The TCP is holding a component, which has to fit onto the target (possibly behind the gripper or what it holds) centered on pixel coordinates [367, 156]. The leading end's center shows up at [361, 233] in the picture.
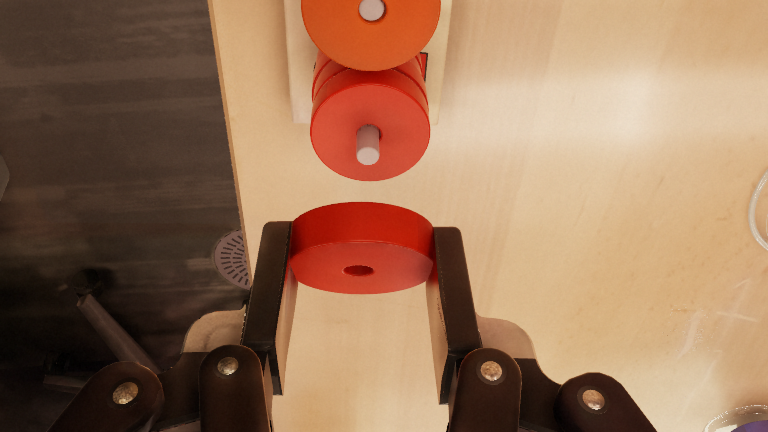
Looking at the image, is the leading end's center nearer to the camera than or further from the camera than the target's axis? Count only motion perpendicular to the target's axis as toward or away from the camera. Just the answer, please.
nearer
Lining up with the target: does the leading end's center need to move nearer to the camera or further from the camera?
further
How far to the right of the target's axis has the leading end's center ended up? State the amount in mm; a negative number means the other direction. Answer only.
-1.8
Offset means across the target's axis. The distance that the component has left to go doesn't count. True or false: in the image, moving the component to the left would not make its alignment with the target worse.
False
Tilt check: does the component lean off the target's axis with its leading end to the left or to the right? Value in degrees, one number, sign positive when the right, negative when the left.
1
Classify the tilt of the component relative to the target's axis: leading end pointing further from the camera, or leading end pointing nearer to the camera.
nearer
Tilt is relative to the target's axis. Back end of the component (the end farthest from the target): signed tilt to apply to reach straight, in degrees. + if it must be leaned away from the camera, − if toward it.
-22°
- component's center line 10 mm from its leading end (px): [361, 270]
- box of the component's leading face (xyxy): [288, 200, 434, 259]
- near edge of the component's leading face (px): [360, 200]
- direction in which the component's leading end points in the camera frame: [-0.01, -0.90, 0.43]
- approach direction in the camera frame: [-0.03, -0.68, 0.73]
